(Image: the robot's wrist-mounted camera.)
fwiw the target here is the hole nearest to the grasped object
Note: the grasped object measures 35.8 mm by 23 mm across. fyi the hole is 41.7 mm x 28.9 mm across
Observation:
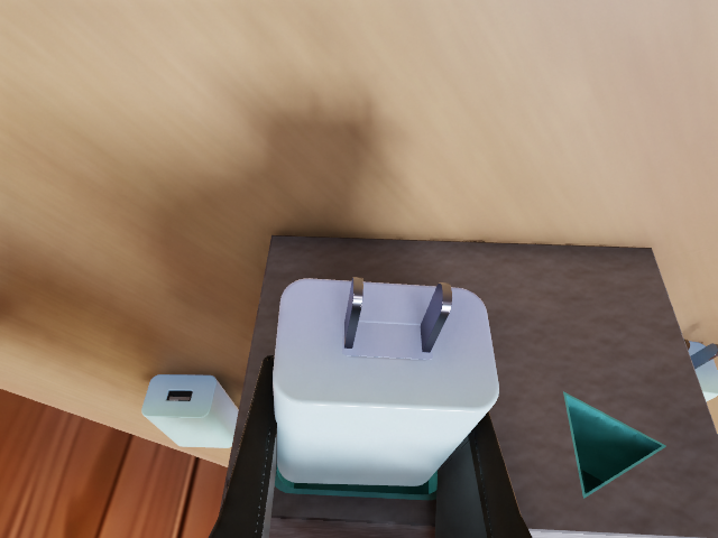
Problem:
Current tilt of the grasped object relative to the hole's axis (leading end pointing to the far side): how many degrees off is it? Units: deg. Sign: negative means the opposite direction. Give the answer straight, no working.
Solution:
0
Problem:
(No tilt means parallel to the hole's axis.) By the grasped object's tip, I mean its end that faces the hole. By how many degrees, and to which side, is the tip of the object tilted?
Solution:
7° to the left
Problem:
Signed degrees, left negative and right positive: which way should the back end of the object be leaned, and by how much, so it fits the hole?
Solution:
-7°
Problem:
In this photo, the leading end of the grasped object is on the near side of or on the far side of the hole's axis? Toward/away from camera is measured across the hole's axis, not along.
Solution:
Near side
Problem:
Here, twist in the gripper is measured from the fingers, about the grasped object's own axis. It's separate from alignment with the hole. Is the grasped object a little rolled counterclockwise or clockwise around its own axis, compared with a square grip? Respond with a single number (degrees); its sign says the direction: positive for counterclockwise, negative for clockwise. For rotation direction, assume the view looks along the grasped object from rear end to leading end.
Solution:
-1
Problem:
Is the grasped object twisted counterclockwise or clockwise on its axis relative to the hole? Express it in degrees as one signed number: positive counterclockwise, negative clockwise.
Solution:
3
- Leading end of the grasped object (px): (356, 434)
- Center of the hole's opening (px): (361, 432)
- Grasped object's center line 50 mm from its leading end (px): (389, 333)
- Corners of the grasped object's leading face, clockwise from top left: (284, 384), (426, 391), (434, 487), (275, 482)
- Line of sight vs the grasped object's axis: 19°
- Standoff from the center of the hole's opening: 10.1 mm
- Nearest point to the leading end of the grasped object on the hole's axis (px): (361, 418)
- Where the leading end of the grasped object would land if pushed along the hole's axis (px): (356, 447)
